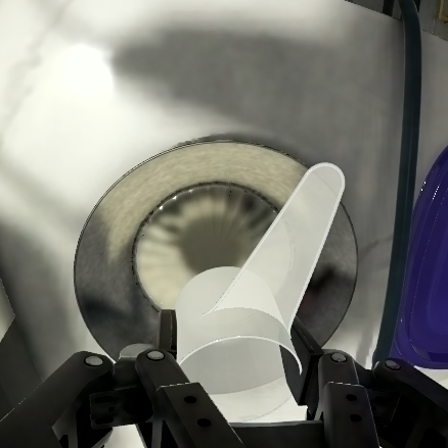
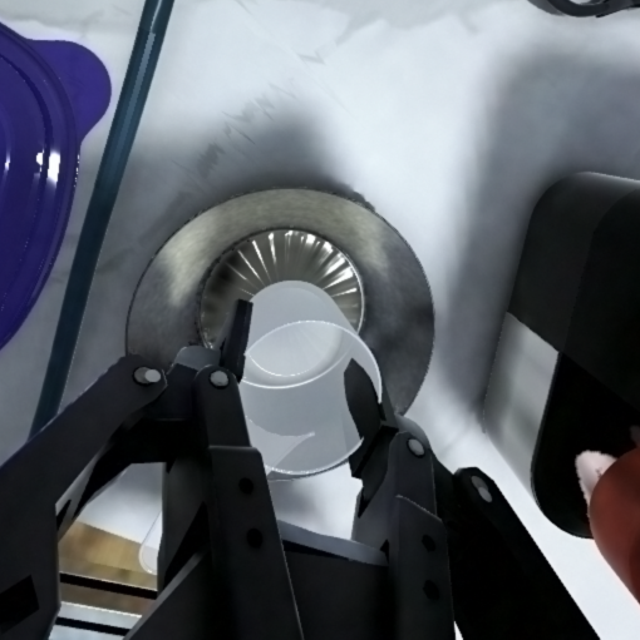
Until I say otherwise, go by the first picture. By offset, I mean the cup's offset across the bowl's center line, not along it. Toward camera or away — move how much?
6.2 mm toward the camera.

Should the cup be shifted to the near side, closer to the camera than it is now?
Yes

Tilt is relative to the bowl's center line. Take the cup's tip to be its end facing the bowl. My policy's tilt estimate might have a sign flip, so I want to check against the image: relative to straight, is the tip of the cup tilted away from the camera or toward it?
The tip is tilted toward the camera.

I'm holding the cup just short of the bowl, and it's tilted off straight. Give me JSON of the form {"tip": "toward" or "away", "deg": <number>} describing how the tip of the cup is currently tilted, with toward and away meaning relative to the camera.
{"tip": "toward", "deg": 5}
